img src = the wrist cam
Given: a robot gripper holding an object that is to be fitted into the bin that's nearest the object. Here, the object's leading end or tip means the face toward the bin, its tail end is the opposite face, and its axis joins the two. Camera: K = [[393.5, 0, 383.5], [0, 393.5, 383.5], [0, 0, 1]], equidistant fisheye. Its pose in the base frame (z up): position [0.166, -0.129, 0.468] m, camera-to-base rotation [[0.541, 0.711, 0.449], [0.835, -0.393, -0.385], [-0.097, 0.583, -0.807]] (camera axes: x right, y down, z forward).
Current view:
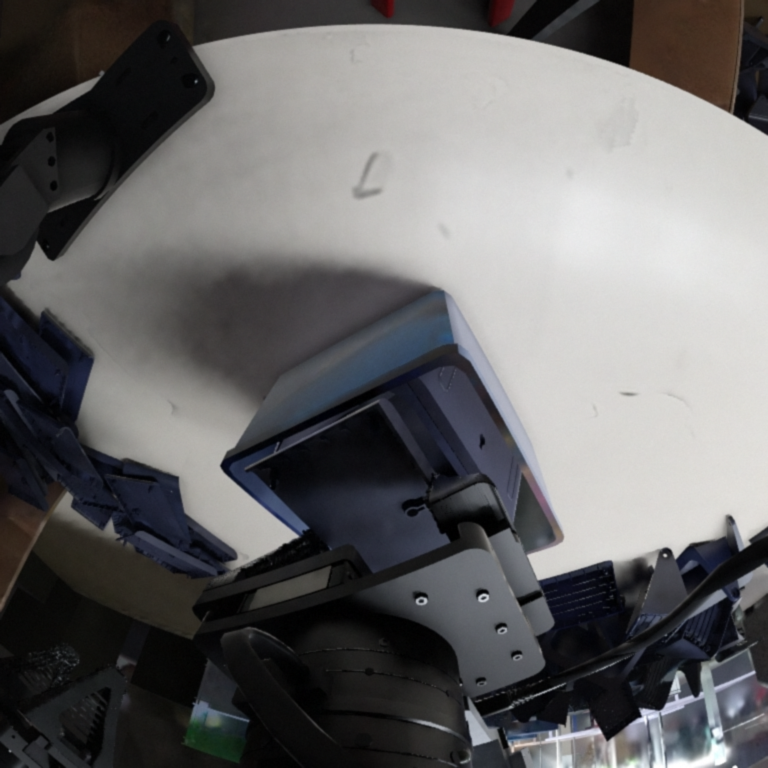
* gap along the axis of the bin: 15 mm
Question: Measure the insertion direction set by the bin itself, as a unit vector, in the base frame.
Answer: [0.00, 0.00, -1.00]
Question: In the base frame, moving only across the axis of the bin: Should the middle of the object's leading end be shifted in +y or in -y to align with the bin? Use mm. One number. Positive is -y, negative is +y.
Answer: 0
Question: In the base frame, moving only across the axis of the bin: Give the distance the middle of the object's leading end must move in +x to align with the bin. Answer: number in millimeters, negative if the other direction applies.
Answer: 22
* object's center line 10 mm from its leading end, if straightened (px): [379, 530]
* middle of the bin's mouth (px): [403, 513]
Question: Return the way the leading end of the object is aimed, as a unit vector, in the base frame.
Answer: [-0.01, -0.25, -0.97]
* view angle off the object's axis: 48 deg
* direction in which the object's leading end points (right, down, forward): [-0.11, -0.47, 0.87]
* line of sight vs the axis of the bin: 55 deg
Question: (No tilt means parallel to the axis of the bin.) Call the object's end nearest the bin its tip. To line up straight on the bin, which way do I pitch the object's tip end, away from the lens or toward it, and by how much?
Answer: Toward the lens, 8°
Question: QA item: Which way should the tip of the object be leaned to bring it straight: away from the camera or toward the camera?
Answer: The tip should be leaned 8° toward the camera.
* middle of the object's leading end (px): [381, 515]
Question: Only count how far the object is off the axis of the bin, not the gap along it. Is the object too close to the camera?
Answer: Yes.
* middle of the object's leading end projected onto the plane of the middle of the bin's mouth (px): [384, 493]
